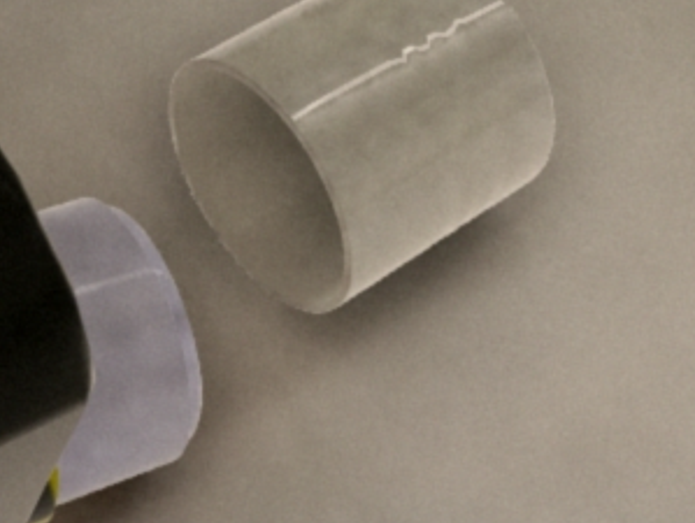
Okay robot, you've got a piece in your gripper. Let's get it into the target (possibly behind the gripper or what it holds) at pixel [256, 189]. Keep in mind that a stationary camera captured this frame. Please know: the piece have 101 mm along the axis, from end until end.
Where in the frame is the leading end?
(145, 323)
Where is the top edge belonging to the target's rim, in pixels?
(186, 74)
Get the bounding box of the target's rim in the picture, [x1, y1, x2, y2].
[173, 69, 344, 303]
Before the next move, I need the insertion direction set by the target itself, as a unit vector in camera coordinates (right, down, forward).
[0.73, -0.48, 0.49]
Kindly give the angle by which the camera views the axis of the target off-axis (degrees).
64°
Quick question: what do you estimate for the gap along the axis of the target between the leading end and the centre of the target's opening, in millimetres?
18.2 mm
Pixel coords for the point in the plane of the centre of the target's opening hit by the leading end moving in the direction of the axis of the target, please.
(288, 235)
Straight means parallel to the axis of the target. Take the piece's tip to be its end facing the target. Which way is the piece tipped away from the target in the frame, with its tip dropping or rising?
dropping
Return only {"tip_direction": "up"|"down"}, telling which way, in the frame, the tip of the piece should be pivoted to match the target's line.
{"tip_direction": "up"}
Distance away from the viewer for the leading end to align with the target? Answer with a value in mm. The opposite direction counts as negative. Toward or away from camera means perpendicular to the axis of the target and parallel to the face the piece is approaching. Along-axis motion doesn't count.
0.7
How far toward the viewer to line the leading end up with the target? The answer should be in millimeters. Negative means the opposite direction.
-0.7
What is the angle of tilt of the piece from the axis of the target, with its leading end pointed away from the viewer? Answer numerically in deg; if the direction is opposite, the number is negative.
-1
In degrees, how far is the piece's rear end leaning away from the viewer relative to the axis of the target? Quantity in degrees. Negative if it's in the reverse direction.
1
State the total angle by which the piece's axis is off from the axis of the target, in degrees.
12°
